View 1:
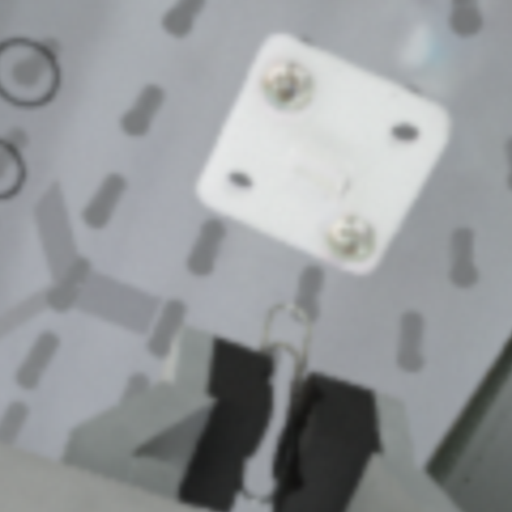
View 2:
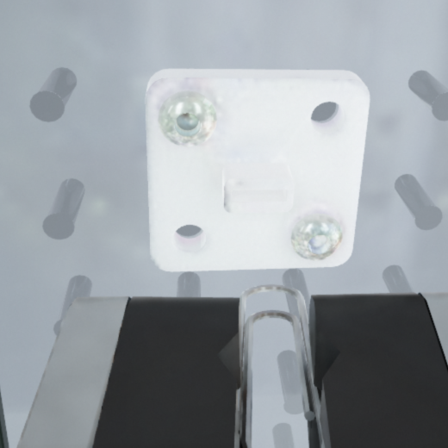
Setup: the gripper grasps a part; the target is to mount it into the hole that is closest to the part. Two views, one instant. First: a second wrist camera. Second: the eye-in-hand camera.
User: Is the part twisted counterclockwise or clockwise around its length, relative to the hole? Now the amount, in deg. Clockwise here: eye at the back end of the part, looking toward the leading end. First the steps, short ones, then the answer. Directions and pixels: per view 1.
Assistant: Across its leading end, its midline runs from [275, 299] to [308, 310]
Matched to the hole, that would run from [276, 298] to [308, 310]
So it's rolled about 2° counterclockwise
=> Counterclockwise, 2 deg
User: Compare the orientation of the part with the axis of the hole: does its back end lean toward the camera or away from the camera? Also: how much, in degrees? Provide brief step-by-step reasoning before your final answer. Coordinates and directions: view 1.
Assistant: Leading end at [292, 304]
30 mm back along its center line: [262, 473]
If it were straight, that would be at [263, 430]
The difference has a component of 48.6 px away from the camera
At about 5.51 px/mm, that's 48.6 / 5.51 = 8.8 mm
Its back end leans asin(8.8 / 30) = 17° that way, so its leading end points toward the camera
=> Away, 17 deg
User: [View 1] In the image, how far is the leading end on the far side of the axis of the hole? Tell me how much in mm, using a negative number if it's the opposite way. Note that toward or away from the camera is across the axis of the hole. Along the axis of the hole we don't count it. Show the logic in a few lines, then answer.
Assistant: View 1: leading end at [292, 304], hole at [316, 178]
View 2: leading end at [270, 286], hole at [259, 196]
Let g be the gap along the axis, d the offset away from view 1's camera, and s the offset to the right in view 1
s ≈ 0.9 mm
In view 1 it looks 21.2 mm out along the axis: 0.48 g + 0.88 d = 21.2
In view 2 it looks 11.2 mm out along the axis: 0.5 g - 0.87 d = 11.2
Solving: g = 33.0 mm, d = 6.1 mm
=> 6.1
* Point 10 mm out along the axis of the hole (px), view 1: [310, 204]
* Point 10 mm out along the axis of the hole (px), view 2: [265, 226]
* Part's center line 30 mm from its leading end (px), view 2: [278, 435]
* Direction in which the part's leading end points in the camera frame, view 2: [-0.02, -0.10, 0.99]
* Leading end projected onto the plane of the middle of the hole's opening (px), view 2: [247, 167]
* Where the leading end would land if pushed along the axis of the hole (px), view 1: [315, 206]
